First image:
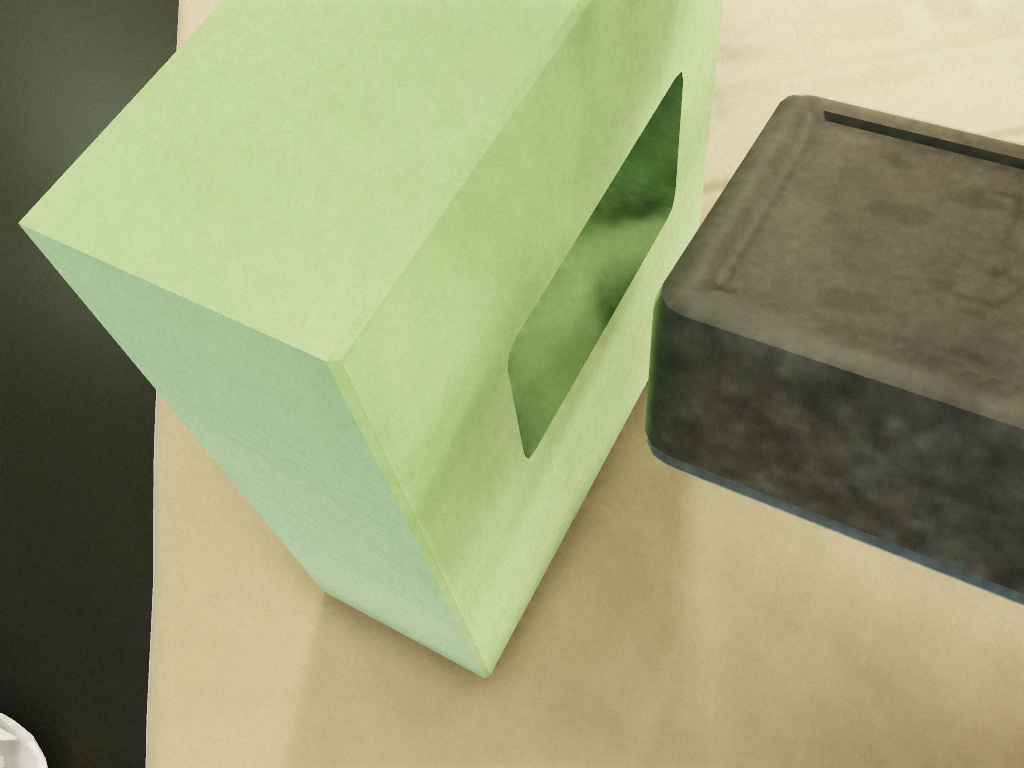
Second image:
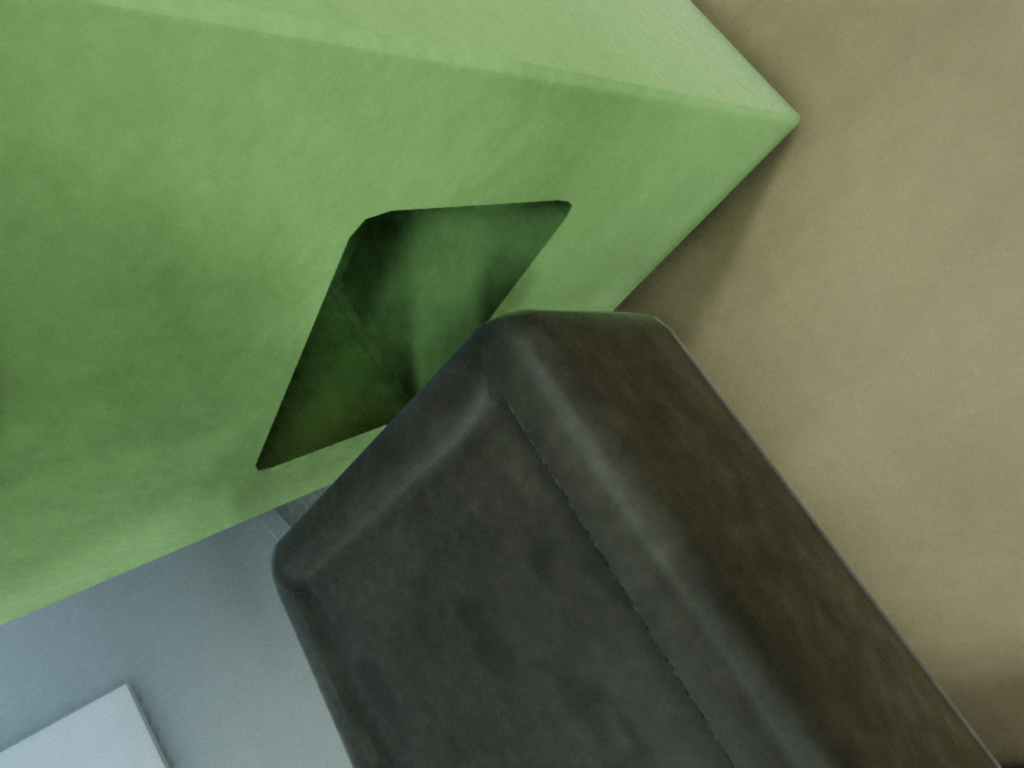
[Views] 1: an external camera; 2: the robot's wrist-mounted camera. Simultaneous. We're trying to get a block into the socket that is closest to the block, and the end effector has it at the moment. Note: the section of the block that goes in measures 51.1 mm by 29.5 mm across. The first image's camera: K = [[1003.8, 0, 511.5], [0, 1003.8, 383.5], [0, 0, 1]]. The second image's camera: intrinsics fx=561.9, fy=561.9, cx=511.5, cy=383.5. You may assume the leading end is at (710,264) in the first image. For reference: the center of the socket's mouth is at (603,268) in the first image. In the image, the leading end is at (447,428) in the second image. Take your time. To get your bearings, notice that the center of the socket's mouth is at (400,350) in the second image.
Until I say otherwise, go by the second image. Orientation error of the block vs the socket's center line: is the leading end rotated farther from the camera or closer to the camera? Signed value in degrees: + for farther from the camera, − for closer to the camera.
3
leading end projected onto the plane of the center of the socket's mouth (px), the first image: (617,230)
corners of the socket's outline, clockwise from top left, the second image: (359,212), (580,198), (418,412), (251,475)
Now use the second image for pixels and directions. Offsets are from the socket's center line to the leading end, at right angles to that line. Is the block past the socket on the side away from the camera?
No
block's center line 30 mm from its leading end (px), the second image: (583,664)
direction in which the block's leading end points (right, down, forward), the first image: [-0.87, -0.33, 0.35]
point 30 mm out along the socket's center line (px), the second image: (520,541)
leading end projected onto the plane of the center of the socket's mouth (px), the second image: (389,336)
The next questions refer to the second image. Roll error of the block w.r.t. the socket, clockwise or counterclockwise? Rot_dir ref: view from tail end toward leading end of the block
clockwise
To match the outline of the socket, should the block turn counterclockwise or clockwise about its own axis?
counterclockwise
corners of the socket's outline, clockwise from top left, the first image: (684,62), (674,206), (526,466), (504,355)
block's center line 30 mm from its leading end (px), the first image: (931,332)
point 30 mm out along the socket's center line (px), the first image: (804,344)
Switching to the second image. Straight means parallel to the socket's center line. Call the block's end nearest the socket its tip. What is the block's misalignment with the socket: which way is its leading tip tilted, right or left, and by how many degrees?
Right, 2 degrees
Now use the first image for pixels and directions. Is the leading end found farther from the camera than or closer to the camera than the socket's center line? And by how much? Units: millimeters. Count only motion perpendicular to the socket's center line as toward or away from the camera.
0 mm
